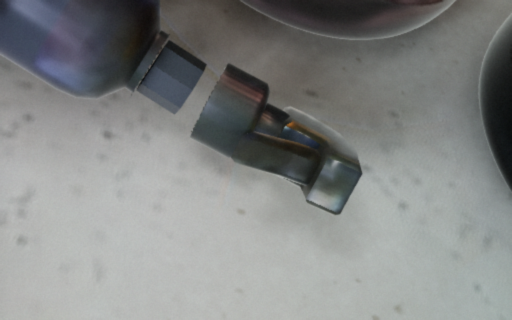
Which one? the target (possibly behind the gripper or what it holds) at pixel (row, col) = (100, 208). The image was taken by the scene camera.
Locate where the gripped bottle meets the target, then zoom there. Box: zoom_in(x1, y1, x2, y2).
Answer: zoom_in(0, 0, 310, 310)
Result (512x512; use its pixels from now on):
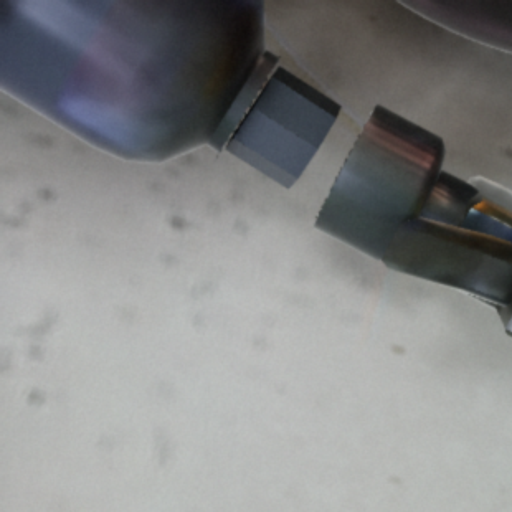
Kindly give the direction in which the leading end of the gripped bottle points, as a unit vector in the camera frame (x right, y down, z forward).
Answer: [0.83, 0.53, 0.17]
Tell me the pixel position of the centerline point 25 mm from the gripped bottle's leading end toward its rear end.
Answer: (213, 83)
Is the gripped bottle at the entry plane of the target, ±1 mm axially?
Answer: no
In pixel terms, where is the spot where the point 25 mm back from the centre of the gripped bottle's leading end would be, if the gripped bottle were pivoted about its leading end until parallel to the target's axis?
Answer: (209, 92)
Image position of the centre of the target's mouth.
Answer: (344, 165)
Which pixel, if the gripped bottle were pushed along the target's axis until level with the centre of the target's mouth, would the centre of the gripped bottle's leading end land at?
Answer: (345, 163)
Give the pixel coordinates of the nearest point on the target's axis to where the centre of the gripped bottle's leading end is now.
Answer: (314, 149)
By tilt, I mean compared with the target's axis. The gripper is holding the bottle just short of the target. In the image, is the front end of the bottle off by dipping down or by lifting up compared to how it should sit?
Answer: down
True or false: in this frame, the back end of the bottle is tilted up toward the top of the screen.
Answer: True
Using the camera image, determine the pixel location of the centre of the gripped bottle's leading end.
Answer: (315, 147)
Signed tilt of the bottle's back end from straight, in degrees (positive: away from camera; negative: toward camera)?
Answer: -6°
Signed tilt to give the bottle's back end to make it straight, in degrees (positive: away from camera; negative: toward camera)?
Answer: +6°
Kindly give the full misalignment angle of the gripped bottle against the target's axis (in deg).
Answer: 8
